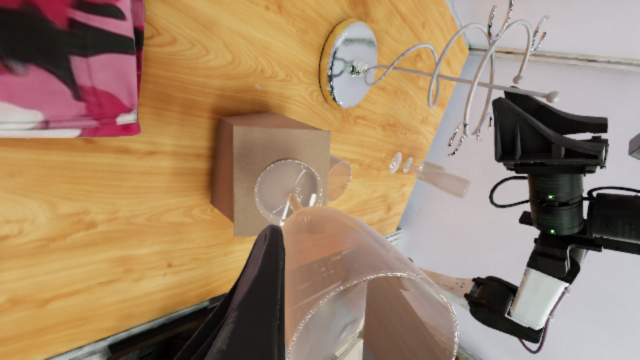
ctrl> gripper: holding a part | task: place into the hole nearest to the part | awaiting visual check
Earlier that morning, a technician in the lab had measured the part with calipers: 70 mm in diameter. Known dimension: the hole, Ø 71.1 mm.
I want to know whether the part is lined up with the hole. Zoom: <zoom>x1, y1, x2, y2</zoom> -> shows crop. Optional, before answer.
<zoom>140, 50, 450, 360</zoom>
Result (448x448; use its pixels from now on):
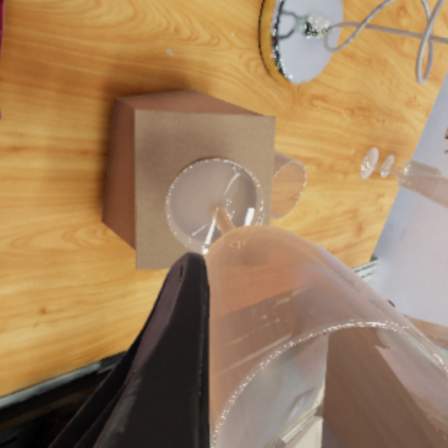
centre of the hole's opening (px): (213,200)
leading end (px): (216,207)
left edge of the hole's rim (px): (168,202)
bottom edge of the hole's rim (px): (214,242)
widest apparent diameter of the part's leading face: 100 px
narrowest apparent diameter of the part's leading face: 95 px
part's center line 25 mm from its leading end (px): (220,216)
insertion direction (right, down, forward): [-0.22, -0.19, 0.96]
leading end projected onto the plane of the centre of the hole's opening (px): (210,195)
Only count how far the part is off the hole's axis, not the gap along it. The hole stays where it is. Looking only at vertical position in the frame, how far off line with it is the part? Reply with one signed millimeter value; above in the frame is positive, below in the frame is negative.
+3.8 mm
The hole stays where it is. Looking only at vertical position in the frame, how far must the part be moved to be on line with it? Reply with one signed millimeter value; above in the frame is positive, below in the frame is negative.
-3.8 mm
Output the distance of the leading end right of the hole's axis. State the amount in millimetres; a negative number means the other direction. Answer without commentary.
-2.4
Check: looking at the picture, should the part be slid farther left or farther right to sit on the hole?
Farther right
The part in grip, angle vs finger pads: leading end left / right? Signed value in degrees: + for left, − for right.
-0.6
